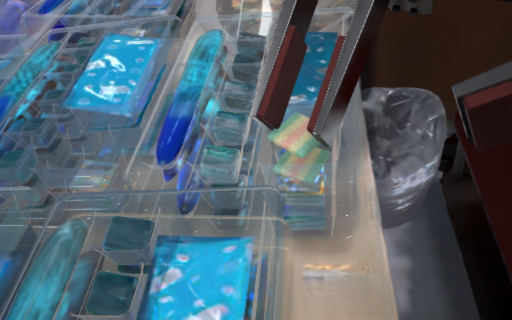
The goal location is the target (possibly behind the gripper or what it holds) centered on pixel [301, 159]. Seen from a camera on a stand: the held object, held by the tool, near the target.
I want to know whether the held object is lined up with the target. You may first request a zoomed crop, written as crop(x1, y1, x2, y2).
crop(230, 80, 350, 200)
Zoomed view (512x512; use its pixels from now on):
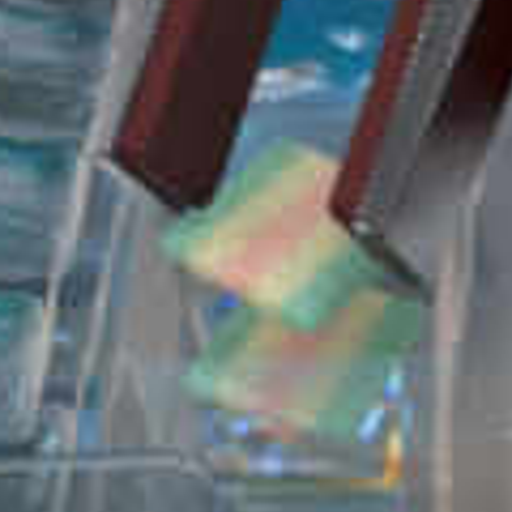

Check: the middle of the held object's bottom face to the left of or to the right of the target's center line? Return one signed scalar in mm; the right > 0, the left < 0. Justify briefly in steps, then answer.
Lower end at [296, 241], target at [305, 339]
Gap along the axis ≈ 14.5 mm
Pushed straight on, it lands at [306, 338]
Its miss has a component of 0.2 px to the right
Scale that way ≈ 8.95 px/mm
Offset = 0.2 / 8.95 = 0.0 mm
Final answer: 0.0

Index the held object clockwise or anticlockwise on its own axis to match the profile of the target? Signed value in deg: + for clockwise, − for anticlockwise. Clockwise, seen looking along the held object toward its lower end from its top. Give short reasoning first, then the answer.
Across its lower end, its midline runs from [222, 202] to [374, 283]
Matched to the target, that would run from [210, 215] to [386, 269]
So it's rolled about 13° clockwise
Final answer: -13

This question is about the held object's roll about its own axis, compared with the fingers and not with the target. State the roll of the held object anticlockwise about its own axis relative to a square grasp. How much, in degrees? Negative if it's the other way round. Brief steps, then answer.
Across its lower end, its midline runs from [222, 202] to [374, 283]
Square in the fingers, that would run from [209, 216] to [386, 267]
So it's rolled about 15° clockwise
Final answer: -15

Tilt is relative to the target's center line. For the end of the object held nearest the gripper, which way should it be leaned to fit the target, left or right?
left

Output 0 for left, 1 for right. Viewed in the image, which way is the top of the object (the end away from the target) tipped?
1

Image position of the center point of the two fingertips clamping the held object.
[263, 213]

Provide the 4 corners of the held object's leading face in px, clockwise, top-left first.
[158, 256], [283, 150], [435, 227], [311, 341]

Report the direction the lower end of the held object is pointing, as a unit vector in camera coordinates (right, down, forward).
[0.08, 0.69, 0.72]
